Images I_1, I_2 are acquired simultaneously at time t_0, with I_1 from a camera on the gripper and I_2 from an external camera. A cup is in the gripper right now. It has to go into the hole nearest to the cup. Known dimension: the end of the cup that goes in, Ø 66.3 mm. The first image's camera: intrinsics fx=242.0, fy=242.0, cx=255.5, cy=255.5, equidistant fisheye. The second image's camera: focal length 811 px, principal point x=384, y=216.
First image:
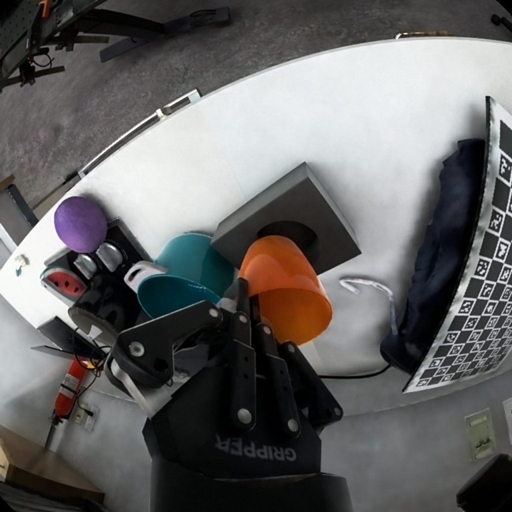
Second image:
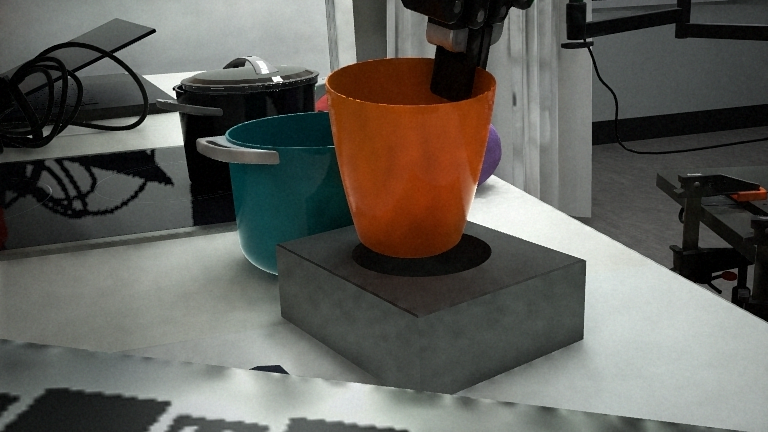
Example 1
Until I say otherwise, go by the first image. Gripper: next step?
Swing the cup's rear end 9 degrees left and 2 degrees farther from the camera, pivoting on its leading end. Move the cup 12.7 mm right and 6.2 mm closer to the camera. Then slide it straight in.
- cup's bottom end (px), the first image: x=272, y=256
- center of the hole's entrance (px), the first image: x=286, y=249
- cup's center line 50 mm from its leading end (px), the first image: x=277, y=295
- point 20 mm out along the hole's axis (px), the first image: x=285, y=263
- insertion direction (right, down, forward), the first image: [0.12, -0.65, 0.75]
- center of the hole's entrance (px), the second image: x=421, y=251
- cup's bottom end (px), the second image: x=409, y=234
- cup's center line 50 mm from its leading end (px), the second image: x=409, y=139
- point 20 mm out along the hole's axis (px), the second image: x=420, y=211
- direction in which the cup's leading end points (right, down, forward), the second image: [0.01, 0.90, 0.44]
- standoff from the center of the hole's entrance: 4.5 mm
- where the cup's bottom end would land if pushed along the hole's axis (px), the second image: x=409, y=242
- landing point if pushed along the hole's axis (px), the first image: x=273, y=253
